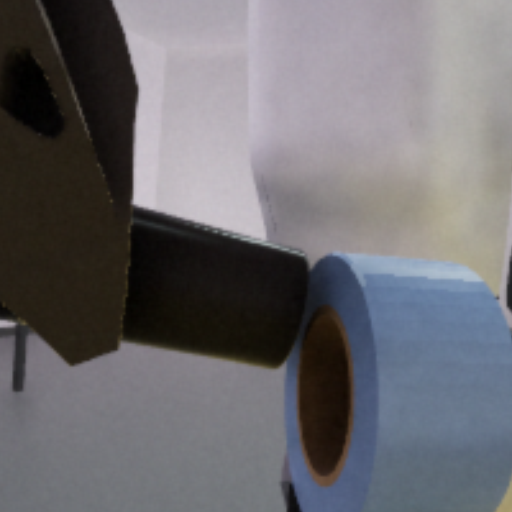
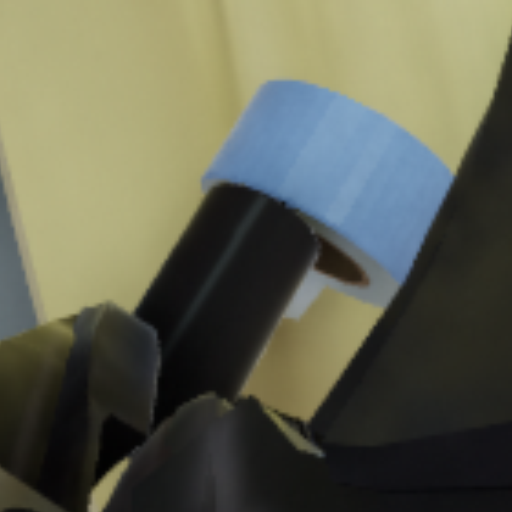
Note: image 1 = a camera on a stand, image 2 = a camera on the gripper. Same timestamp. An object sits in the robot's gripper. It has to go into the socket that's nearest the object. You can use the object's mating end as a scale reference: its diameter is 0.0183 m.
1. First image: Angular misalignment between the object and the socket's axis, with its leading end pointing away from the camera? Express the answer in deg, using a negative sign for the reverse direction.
0
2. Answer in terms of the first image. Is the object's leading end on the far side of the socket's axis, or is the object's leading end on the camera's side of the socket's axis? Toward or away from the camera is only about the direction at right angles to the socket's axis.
far side
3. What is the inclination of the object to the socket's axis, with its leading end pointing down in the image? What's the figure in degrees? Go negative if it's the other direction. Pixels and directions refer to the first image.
10
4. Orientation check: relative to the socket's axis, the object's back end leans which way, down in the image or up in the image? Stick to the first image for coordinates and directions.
up
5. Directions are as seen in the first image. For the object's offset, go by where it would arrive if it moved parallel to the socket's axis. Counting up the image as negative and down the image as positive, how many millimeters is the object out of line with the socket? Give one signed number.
-11.7 mm
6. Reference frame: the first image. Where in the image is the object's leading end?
[289, 309]
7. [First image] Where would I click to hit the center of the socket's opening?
[321, 393]
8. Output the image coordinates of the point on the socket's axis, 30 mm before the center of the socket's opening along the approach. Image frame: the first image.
[75, 395]
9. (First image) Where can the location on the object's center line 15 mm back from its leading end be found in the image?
[187, 286]
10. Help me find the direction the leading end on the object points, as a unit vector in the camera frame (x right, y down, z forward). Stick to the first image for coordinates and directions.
[0.91, 0.23, 0.35]
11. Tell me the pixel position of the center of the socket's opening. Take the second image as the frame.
[303, 246]
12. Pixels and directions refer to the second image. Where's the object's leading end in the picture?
[264, 220]
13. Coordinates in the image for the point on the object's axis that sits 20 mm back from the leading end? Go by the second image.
[196, 336]
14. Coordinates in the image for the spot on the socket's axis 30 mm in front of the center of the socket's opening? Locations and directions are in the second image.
[205, 410]
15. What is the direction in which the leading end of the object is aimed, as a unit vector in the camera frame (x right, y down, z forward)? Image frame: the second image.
[0.49, -0.84, 0.21]
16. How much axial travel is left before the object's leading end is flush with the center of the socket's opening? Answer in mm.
2.5 mm
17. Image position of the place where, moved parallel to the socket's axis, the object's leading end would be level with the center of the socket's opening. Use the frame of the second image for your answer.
[273, 205]
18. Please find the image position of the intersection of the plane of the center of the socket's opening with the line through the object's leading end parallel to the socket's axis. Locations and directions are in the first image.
[305, 310]
